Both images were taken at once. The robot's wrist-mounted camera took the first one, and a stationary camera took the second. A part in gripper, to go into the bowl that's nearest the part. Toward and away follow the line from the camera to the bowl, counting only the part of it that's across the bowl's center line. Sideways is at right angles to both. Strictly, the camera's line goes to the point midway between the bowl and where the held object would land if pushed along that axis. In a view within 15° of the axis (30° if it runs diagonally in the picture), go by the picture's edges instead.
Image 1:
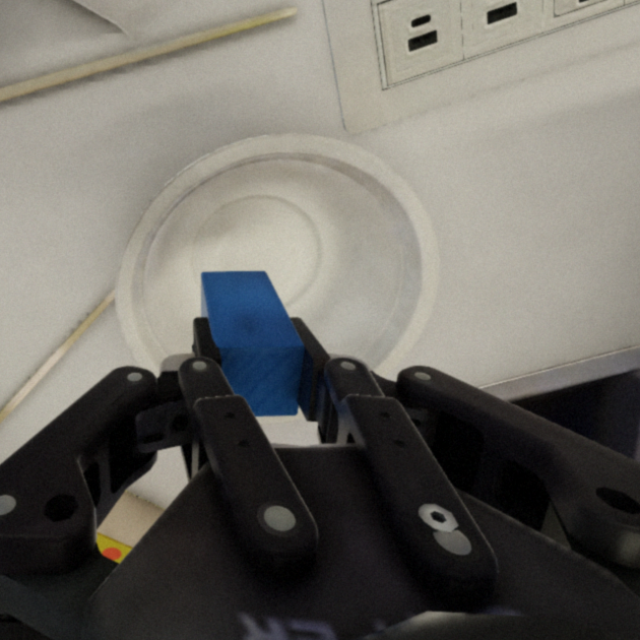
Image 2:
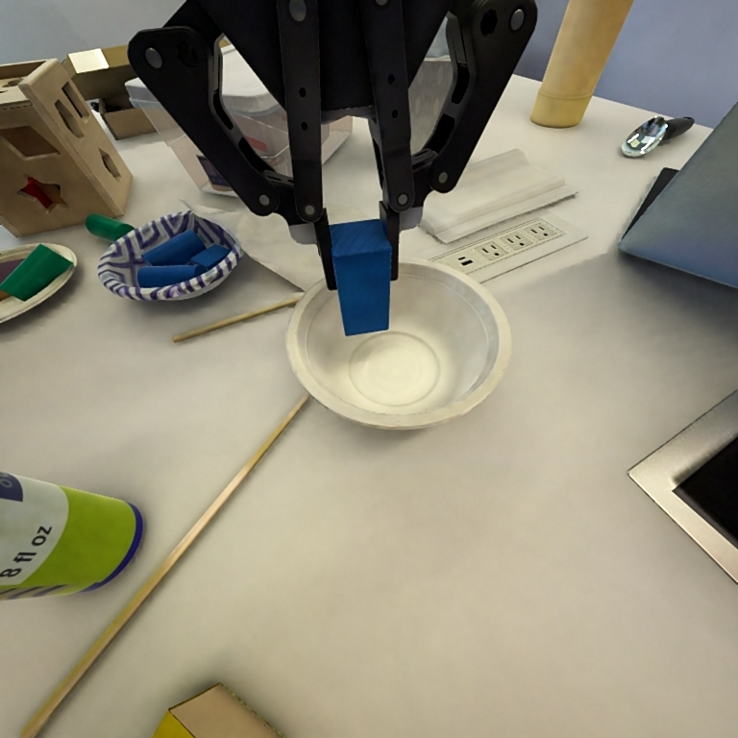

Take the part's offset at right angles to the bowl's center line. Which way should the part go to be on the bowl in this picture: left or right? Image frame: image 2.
right
